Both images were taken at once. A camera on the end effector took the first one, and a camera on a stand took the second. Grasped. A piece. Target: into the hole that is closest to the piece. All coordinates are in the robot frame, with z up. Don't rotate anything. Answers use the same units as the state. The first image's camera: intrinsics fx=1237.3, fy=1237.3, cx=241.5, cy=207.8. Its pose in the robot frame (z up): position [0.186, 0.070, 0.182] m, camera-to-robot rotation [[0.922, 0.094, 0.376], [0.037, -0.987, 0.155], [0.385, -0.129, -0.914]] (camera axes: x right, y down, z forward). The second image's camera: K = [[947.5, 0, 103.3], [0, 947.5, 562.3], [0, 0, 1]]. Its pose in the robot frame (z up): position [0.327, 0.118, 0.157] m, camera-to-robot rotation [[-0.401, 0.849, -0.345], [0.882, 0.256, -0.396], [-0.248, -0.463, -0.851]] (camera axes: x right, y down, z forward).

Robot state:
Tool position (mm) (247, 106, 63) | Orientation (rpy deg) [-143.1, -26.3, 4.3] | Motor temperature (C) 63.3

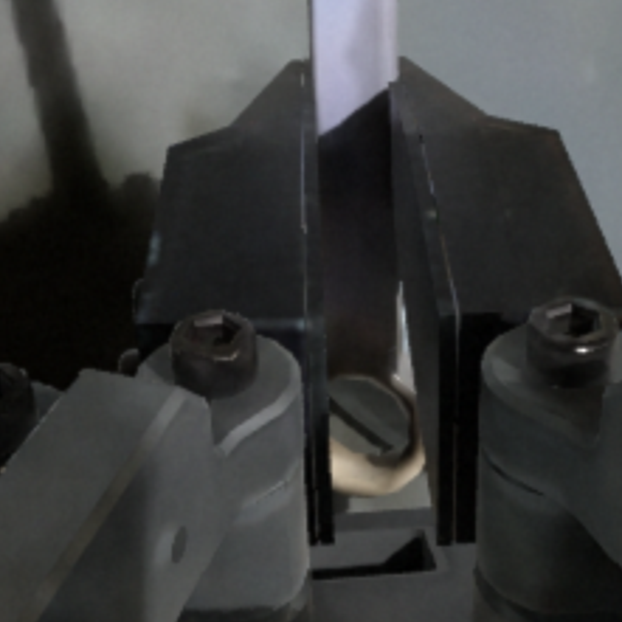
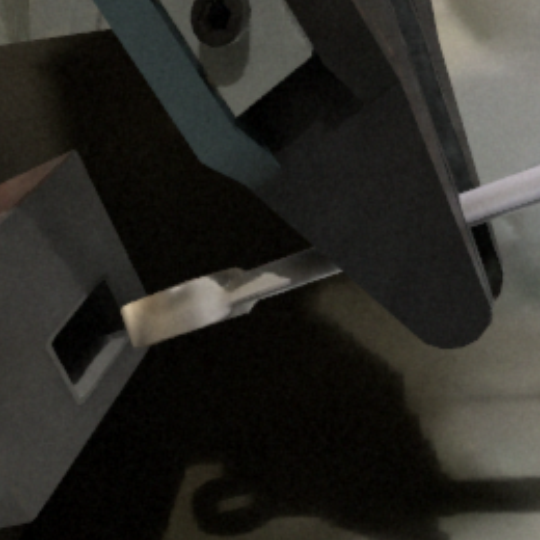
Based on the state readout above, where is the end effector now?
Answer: (247, 106, 63)
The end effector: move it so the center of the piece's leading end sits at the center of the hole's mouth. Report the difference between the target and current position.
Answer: (0, -8, -4)
